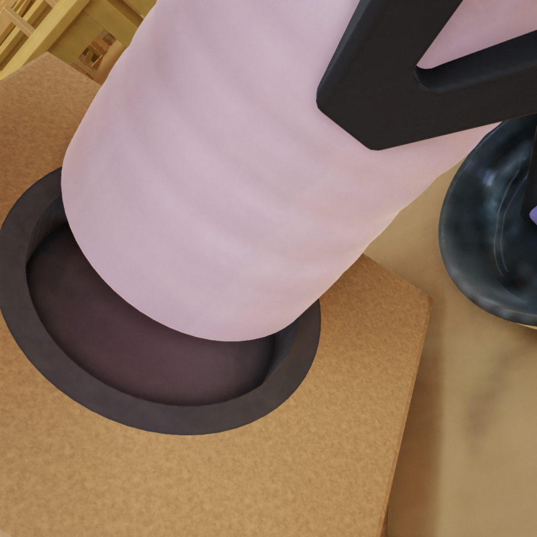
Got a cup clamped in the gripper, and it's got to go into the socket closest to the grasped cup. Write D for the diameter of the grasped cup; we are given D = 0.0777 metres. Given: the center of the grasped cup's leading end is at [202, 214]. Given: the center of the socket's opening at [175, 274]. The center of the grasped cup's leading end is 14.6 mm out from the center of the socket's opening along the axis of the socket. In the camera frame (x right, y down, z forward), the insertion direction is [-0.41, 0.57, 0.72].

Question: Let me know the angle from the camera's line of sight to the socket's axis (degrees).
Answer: 39°

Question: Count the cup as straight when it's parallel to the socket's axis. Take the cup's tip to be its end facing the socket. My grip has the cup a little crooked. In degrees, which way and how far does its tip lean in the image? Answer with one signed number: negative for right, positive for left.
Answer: 8°

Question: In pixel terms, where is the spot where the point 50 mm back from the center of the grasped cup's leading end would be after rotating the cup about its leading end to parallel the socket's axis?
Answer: [278, 68]

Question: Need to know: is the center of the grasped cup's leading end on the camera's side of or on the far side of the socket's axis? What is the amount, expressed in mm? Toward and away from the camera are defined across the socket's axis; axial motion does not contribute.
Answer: Far side, 11.9 mm

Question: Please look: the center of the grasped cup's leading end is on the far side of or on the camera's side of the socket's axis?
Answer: Far side

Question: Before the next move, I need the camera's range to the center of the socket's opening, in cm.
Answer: 16.8 cm

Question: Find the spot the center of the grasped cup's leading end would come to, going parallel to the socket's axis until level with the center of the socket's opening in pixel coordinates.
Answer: [186, 245]

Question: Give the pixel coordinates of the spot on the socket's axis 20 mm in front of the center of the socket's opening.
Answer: [197, 231]

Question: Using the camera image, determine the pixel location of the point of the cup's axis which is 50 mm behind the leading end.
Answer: [304, 87]
